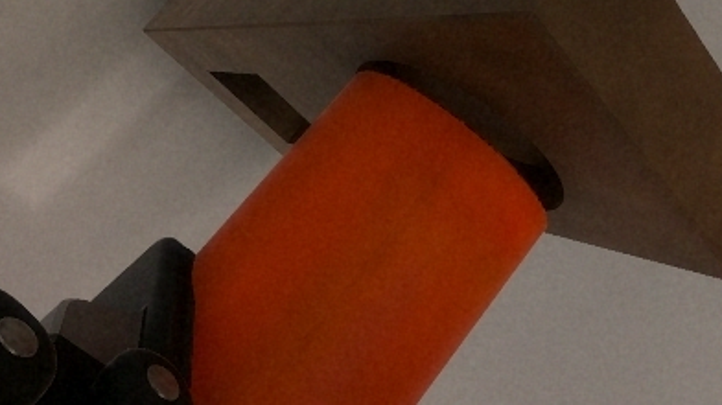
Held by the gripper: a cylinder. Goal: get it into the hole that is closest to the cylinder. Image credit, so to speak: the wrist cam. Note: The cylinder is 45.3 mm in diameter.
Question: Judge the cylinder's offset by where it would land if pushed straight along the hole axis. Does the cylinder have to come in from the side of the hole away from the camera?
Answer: No
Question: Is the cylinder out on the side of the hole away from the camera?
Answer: No
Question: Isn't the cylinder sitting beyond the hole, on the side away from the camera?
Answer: No
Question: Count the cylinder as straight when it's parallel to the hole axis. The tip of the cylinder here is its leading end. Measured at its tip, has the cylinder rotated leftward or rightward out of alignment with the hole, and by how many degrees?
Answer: Rightward, 5°
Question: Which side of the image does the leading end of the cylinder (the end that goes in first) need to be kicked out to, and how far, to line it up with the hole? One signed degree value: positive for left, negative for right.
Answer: 5°
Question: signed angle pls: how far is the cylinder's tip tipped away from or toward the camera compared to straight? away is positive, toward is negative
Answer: -4°
